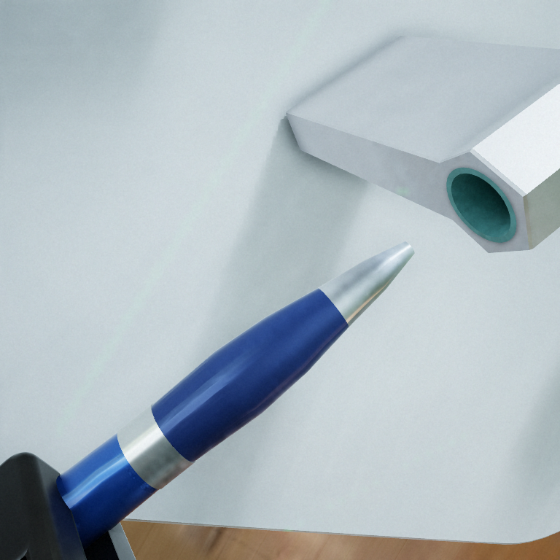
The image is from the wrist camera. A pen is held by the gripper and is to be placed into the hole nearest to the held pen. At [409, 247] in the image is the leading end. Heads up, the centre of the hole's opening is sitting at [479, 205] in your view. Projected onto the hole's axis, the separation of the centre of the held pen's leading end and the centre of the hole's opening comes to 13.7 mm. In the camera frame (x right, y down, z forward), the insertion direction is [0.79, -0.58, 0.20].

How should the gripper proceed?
Swing the pen's rear end 8° towards the camera, pivoting on its leading end. Shift the pen 1.5 mm down in the image. Then slide it straight in.
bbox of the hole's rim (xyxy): [451, 173, 510, 237]
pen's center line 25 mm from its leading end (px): [281, 348]
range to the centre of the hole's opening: 9.4 cm
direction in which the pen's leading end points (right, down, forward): [0.79, -0.61, 0.07]
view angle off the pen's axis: 74°
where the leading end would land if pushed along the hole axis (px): [473, 198]
